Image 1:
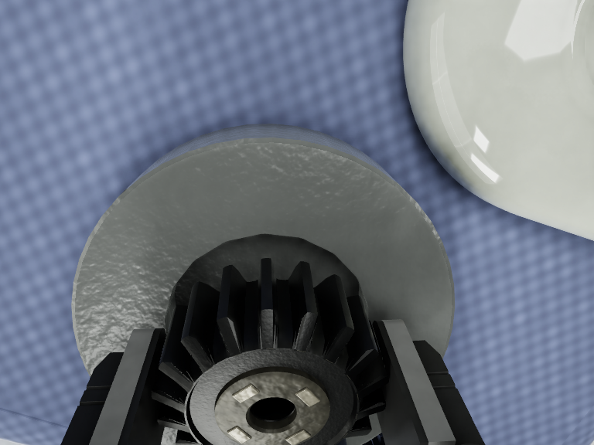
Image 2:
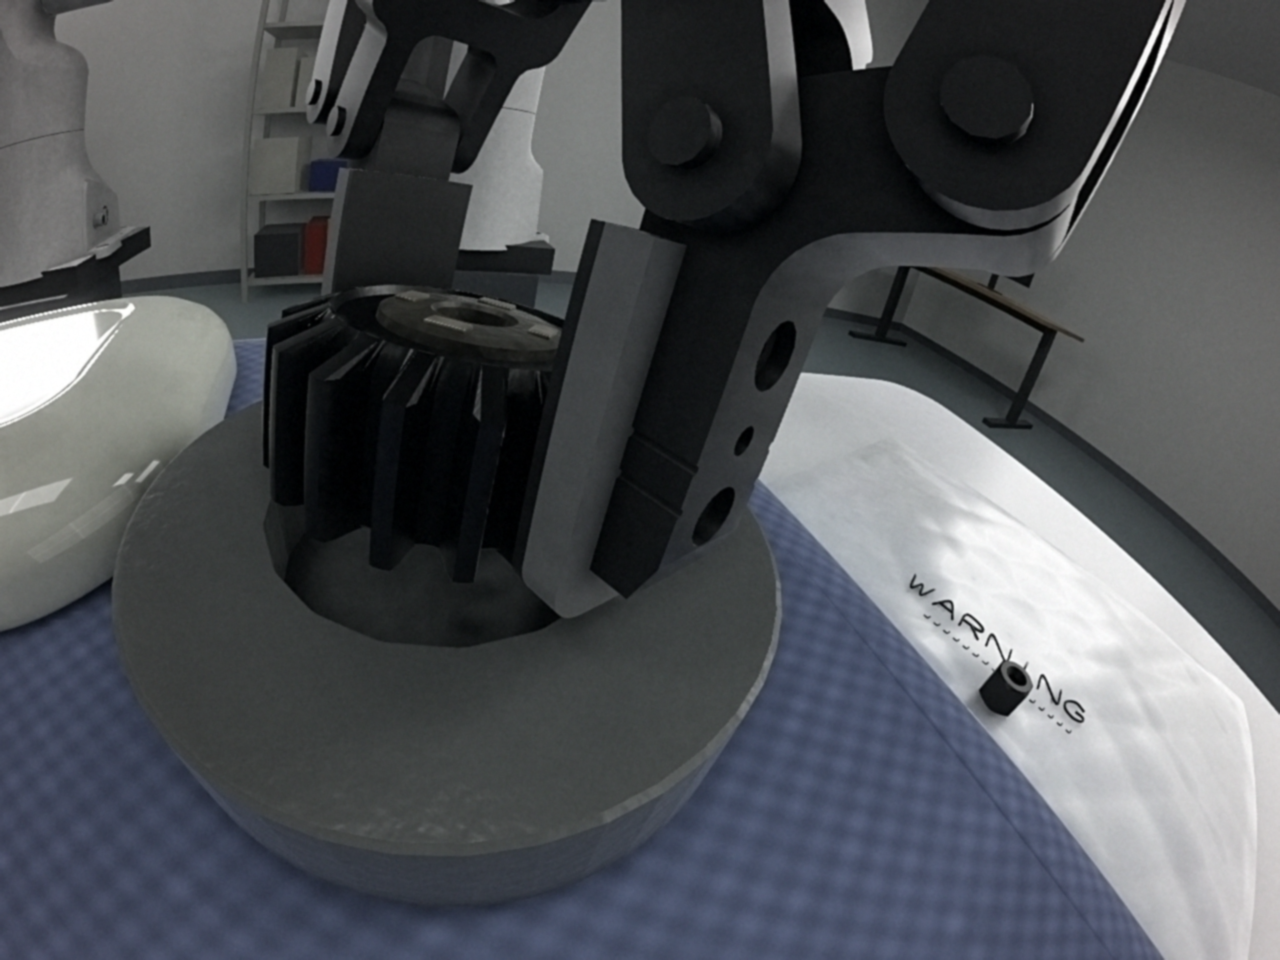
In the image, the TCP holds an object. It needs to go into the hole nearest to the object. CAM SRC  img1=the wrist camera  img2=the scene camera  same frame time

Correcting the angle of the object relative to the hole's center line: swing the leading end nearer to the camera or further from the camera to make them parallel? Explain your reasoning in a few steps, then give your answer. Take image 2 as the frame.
If it were straight, the object would be seen about 57° from end-on
It's seen about 62° from end-on
Its rear end leans 62 - 57 = 5° further from the camera, so its leading end points nearer to the camera
=> Further
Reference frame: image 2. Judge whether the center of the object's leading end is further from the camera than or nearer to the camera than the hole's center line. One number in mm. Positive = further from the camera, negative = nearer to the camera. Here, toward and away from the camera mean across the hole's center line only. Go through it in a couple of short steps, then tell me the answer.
Image 2: leading end at (445, 467), hole at (444, 500)
Image 1: leading end at (270, 341), hole at (268, 328)
Let g be the gap along the axis, d the offset away from image 2's camera, and s the offset to the right in image 2
s ≈ 0.0 mm
In image 2 it looks 4.7 mm out along the axis: 0.8 g + 0.6 d = 4.7
In image 1 it looks 0.6 mm across the axis (right is positive): 0.86 d - 0.52 s = 0.6
Solving: g = 5.4 mm, d = 0.7 mm
=> 0.7
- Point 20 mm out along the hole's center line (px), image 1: (268, 377)
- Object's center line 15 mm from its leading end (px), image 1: (272, 387)
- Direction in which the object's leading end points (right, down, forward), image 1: [-0.07, -0.49, 0.87]
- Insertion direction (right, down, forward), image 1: [-0.06, -0.35, 0.94]
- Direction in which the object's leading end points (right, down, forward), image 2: [-0.30, 0.86, 0.41]
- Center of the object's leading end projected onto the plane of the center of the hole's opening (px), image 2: (444, 497)
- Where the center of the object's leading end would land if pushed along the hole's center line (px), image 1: (270, 329)
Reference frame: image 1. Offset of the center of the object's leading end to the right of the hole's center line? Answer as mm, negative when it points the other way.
0.6
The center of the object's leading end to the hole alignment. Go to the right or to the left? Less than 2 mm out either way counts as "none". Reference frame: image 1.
none
